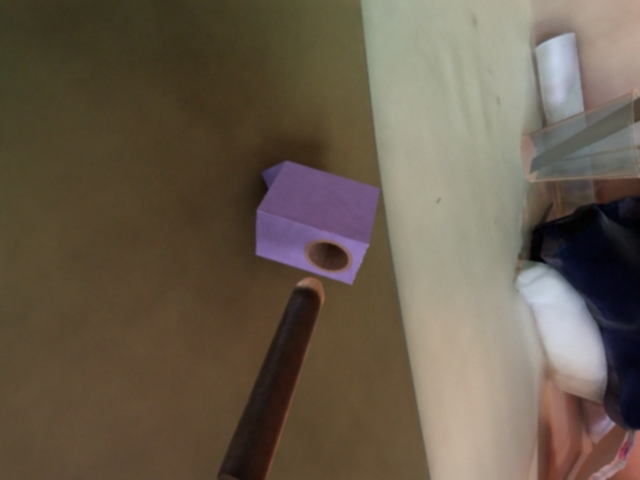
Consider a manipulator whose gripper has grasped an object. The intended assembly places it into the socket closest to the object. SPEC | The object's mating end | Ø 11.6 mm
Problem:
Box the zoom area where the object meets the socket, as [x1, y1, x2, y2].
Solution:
[240, 170, 450, 380]
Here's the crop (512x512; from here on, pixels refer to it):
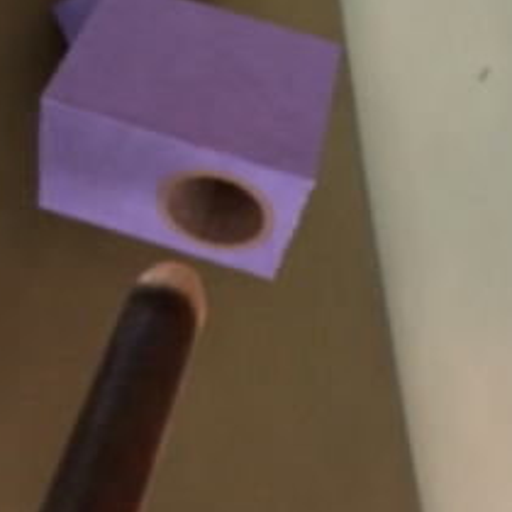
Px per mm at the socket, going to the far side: 3.7
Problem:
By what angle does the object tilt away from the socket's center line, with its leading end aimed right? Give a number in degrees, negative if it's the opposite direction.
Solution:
1
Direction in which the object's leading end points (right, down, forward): [0.27, -0.69, 0.67]
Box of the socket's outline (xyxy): [166, 175, 264, 245]
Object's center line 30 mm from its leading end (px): (106, 468)
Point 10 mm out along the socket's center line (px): (200, 257)
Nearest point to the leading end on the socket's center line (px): (186, 302)
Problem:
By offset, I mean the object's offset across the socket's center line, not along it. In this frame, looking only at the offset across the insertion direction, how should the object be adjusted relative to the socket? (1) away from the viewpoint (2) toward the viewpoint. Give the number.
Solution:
1
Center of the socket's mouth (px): (214, 212)
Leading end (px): (175, 277)
